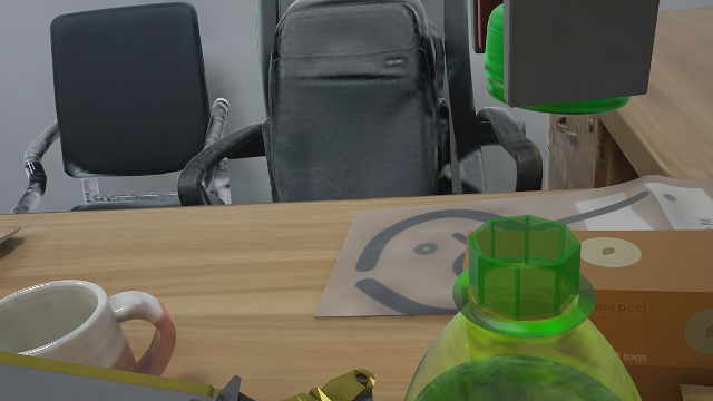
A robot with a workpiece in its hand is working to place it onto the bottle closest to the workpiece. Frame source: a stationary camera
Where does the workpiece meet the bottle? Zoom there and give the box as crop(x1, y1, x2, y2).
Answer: crop(383, 70, 713, 400)
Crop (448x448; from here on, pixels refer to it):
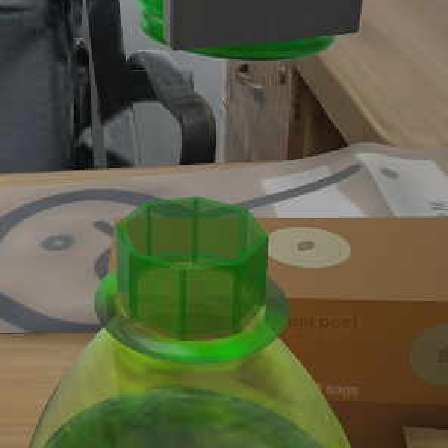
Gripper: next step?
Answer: Tilt the workpiece's top 5.6° left, pivoting on its leading end. Shift the workpiece 6.2 mm left and 4.2 mm to the near side. Then guide it straight on.
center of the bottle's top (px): [189, 230]
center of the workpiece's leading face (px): [234, 31]
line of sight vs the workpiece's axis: 73.9°
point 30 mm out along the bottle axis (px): [191, 57]
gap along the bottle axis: 32.5 mm
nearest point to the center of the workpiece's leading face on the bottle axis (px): [191, 41]
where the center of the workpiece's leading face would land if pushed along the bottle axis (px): [228, 219]
